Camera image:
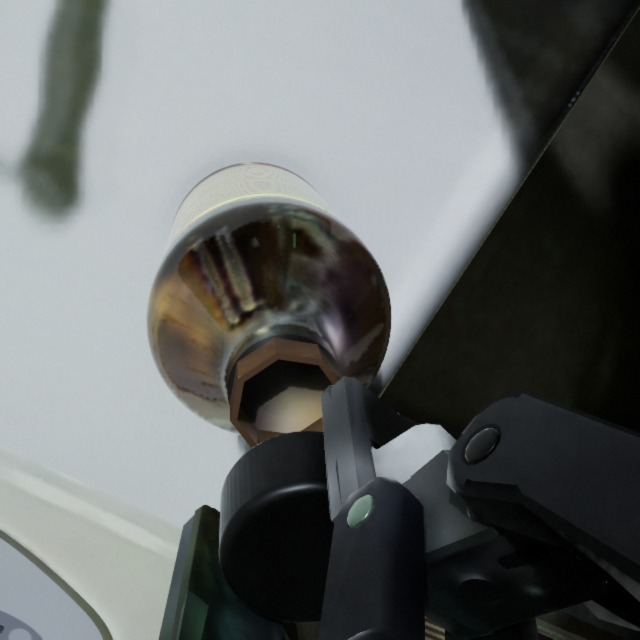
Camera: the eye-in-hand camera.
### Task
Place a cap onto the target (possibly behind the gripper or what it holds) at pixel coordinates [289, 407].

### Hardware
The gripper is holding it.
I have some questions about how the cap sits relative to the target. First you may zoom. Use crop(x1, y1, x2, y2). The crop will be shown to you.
crop(210, 270, 550, 610)
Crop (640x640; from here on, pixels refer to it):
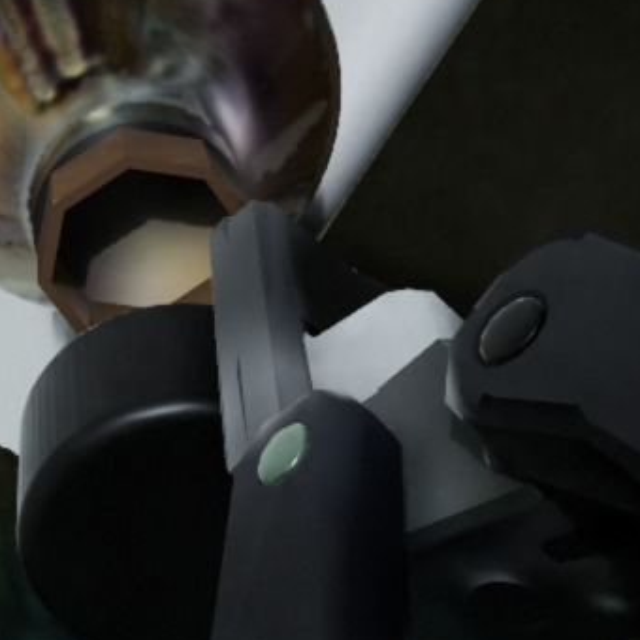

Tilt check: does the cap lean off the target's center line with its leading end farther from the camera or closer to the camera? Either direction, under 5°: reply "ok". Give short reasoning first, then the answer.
Leading end at (179, 434)
10 mm back along its center line: (185, 504)
If it were straight, that would be at (190, 491)
The difference has a component of 11.6 px farther from the camera
At about 9.46 px/mm, that's 11.6 / 9.46 = 1.2 mm
Its back end leans asin(1.2 / 10) = 7° that way, so its leading end points closer to the camera
Final answer: Closer

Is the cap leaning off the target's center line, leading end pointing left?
No

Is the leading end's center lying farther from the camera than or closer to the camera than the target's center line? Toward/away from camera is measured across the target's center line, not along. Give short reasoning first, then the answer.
Leading end at (179, 434), target at (149, 259)
Gap along the axis ≈ 25.1 mm
Pushed straight on, it lands at (155, 320)
Its miss has a component of 61.0 px farther from the camera
Scale that way ≈ 7.99 px/mm
Offset = 61.0 / 7.99 = 7.6 mm
Final answer: Farther

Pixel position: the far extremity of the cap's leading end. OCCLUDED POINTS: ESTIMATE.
(205, 553)

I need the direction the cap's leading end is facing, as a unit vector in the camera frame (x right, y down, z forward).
[-0.07, -0.42, 0.90]

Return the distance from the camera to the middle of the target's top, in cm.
16.1 cm

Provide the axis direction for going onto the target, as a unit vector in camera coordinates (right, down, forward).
[-0.13, -0.29, 0.95]

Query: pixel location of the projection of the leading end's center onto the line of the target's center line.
(171, 364)

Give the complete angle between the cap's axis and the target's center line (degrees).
8
